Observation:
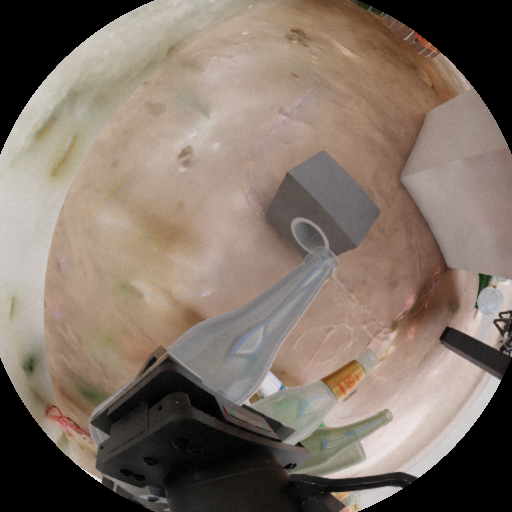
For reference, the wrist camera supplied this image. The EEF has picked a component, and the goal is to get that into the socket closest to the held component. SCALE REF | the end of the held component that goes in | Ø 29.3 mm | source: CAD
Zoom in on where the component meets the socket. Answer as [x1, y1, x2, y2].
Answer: [250, 200, 390, 340]
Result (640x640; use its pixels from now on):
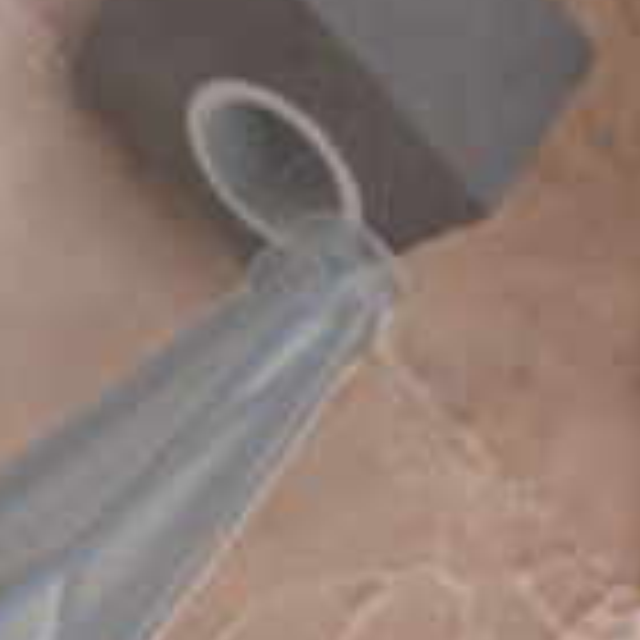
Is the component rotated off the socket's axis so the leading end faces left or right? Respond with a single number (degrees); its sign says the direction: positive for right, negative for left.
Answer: 0
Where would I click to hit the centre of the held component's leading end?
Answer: [353, 261]
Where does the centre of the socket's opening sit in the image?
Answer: [271, 172]
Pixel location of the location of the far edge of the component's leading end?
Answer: [328, 282]
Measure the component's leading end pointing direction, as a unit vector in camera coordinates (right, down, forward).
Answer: [0.72, -0.63, 0.29]
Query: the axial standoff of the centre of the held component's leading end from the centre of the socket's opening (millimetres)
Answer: 0
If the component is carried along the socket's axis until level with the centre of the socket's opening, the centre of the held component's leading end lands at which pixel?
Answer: [353, 260]
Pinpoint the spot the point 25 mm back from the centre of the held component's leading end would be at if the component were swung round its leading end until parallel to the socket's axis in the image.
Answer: [278, 345]
